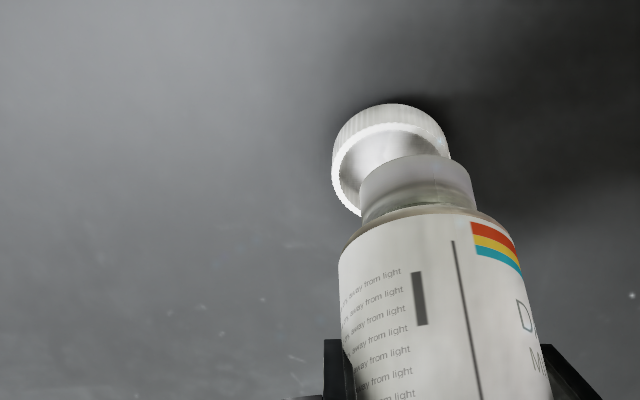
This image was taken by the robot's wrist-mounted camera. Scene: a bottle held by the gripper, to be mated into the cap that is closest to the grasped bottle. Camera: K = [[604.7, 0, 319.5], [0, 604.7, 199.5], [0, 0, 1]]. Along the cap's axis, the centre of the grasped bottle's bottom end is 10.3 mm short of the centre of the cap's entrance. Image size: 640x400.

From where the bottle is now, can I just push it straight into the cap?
Not yet. Tilt the bottle's tail end 18° towards the camera, pivoting on its leading end. Shift the bottle 7 mm left. Then guide it straight in.
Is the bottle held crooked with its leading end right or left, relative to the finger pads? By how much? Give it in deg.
left, 2°
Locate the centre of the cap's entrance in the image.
[391, 176]
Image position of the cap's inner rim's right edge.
[445, 170]
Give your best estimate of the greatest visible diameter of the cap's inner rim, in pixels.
107 px
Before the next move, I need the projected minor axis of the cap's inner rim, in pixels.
88 px
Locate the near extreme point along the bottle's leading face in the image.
[412, 154]
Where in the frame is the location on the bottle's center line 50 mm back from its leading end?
[436, 339]
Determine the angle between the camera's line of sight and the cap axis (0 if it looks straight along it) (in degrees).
33°
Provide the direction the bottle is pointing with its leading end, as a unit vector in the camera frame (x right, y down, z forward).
[-0.02, -0.80, 0.60]
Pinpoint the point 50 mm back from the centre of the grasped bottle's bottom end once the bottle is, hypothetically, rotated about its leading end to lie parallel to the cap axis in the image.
[429, 305]
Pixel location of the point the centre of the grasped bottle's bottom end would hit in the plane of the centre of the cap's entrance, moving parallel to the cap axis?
[412, 173]
